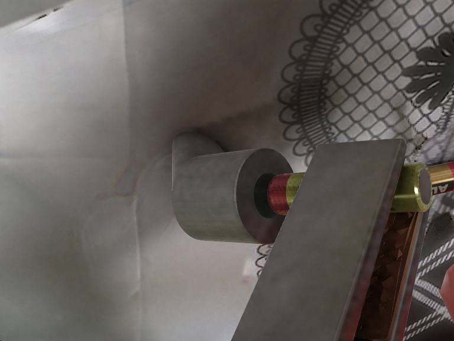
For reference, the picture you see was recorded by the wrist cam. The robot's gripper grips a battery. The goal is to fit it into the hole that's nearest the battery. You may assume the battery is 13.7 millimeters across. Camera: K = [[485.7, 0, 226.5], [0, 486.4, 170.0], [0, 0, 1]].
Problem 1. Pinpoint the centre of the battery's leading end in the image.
(274, 194)
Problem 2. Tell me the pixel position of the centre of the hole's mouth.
(269, 195)
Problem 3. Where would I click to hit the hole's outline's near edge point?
(253, 196)
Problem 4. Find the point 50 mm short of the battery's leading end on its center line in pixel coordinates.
(424, 186)
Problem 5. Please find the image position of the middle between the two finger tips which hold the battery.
(374, 170)
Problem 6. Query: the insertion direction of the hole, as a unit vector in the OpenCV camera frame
[-0.70, 0.06, 0.71]
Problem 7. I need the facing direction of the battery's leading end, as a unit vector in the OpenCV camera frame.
[-0.77, 0.08, 0.63]
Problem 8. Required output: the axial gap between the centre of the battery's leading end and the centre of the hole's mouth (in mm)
6.8 mm
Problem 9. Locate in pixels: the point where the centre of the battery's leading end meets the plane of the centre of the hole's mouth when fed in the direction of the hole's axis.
(259, 195)
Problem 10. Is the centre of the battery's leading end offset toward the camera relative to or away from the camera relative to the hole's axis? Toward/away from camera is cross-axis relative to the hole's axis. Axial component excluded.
toward
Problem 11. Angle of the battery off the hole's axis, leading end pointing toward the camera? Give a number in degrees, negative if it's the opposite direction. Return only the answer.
+5.9
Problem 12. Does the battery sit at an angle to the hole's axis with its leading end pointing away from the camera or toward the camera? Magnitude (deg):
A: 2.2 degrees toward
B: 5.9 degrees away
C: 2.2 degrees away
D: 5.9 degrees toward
D
